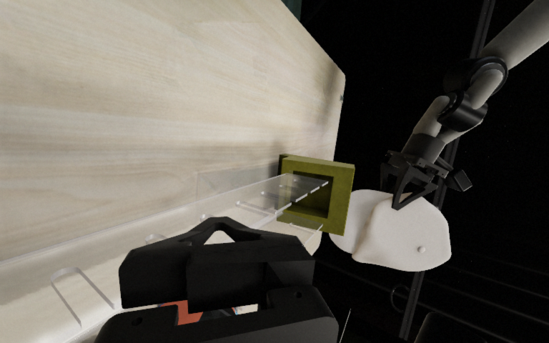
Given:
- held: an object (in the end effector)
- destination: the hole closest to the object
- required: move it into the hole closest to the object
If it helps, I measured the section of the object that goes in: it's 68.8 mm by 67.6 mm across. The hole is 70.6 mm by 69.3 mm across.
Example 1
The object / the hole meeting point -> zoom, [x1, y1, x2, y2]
[190, 130, 380, 320]
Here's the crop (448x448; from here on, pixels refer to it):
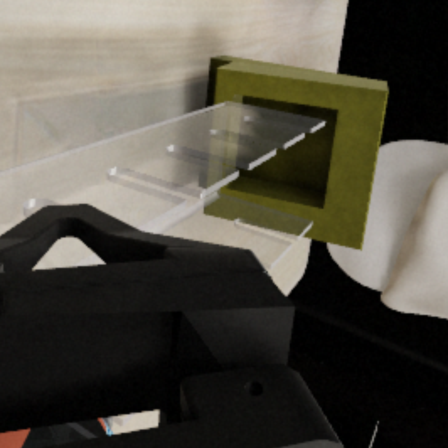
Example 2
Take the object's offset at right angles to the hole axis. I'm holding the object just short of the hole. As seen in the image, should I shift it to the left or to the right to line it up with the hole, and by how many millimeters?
To the right, 2.8 mm
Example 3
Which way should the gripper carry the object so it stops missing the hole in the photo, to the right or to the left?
It should carry it to the right.
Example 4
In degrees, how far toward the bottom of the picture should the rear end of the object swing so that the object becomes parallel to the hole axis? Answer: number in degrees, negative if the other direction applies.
1
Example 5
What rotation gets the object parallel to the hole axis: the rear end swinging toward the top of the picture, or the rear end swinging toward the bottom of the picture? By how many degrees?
Down, 1 deg
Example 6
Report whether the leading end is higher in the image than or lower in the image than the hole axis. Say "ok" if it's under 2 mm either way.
ok
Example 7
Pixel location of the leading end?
(267, 160)
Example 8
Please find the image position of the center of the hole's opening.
(278, 150)
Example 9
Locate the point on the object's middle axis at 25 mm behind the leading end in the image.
(250, 171)
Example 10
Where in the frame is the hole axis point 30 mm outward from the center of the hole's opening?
(269, 163)
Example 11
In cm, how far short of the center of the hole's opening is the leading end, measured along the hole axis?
Unclear at this size: roughly 0.70 to 4.30 cm. A closer look would settle it.
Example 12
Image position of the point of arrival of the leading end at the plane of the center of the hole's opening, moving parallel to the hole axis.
(273, 151)
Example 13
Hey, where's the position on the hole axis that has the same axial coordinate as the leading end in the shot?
(271, 160)
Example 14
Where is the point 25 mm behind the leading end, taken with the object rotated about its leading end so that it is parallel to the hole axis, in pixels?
(258, 172)
